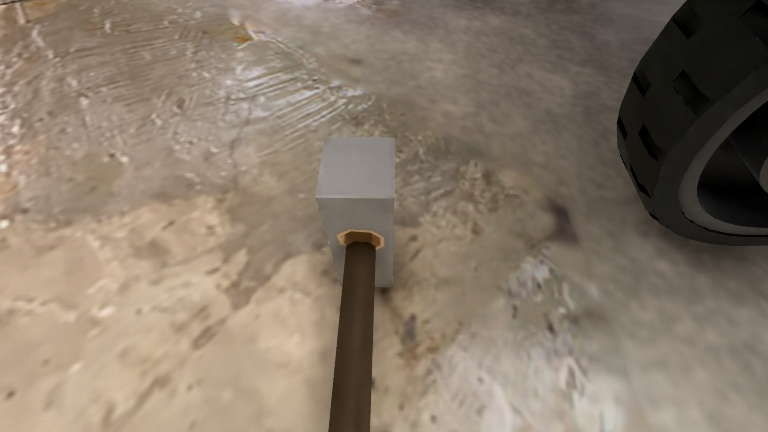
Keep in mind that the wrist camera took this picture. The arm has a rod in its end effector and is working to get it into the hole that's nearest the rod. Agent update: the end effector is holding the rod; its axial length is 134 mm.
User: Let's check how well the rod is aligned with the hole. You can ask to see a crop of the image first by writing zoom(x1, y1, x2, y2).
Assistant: zoom(280, 190, 430, 340)
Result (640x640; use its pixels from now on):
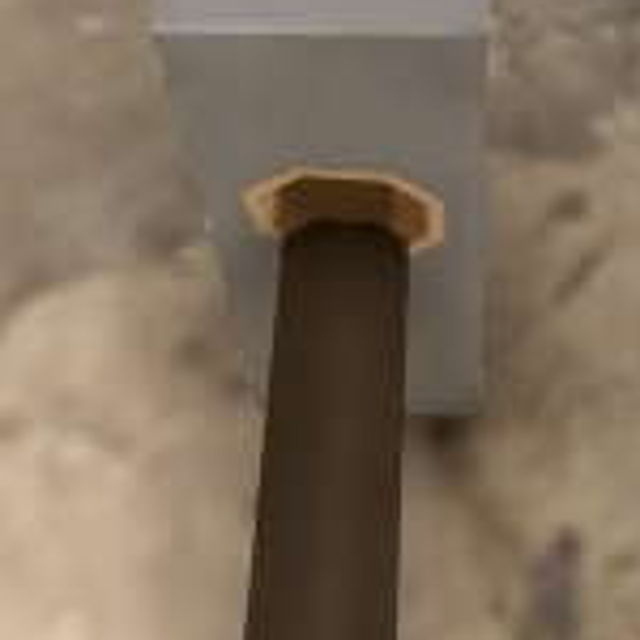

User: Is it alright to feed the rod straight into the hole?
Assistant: No. Swing the rod's tail end 4° away from the viewer, pivoting on its leading end. Shift the rod 0.50 cm toward the viewer. Then slide it straight in.
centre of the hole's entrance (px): (345, 217)
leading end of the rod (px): (346, 249)
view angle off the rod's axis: 57°

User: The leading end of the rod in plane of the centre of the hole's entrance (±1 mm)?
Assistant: yes
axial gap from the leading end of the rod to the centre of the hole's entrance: 0.04 cm
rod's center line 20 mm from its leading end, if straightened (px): (331, 463)
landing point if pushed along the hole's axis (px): (347, 245)
